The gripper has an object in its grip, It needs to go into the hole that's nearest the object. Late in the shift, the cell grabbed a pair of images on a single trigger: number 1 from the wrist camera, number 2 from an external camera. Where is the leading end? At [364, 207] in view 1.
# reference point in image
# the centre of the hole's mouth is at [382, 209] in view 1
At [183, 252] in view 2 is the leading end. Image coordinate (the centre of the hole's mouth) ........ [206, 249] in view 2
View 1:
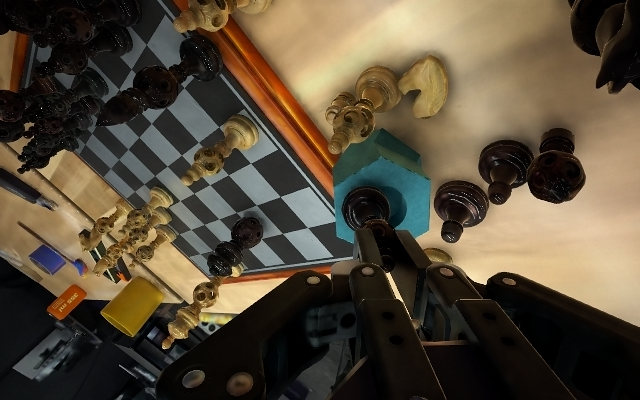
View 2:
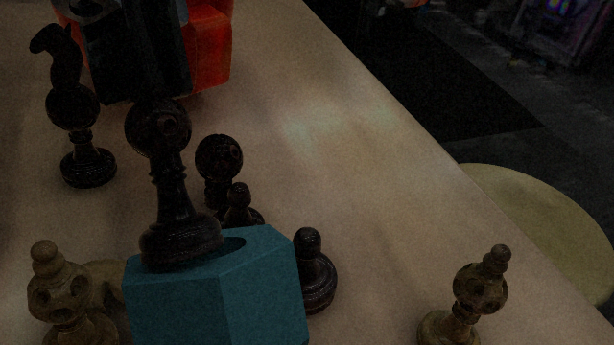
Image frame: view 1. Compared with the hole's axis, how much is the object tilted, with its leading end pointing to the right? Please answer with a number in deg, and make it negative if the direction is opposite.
-2
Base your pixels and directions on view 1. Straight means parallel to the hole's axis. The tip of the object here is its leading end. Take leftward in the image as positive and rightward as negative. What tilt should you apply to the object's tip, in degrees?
-2°
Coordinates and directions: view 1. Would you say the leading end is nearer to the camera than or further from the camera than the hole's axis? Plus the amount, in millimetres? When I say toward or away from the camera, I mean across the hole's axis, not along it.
6 mm nearer
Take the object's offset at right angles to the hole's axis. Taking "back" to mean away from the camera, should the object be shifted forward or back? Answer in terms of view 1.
back
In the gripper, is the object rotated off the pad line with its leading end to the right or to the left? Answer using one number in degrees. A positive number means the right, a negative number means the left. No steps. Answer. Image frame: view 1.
1
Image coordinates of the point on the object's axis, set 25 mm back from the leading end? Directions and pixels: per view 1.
[370, 225]
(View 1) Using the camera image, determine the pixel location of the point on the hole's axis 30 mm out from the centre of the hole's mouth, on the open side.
[390, 232]
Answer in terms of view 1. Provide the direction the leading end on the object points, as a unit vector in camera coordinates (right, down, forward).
[-0.01, -0.36, 0.93]
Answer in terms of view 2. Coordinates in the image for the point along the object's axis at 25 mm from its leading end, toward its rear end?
[169, 181]
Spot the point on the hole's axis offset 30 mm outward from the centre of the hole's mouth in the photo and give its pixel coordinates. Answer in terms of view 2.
[190, 169]
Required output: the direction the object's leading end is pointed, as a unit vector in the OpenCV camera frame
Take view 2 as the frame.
[0.17, 0.98, 0.10]
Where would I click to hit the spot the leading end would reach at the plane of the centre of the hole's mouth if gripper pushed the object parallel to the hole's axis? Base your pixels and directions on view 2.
[185, 260]
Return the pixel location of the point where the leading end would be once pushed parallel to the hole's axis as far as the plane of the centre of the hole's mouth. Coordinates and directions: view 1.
[364, 205]
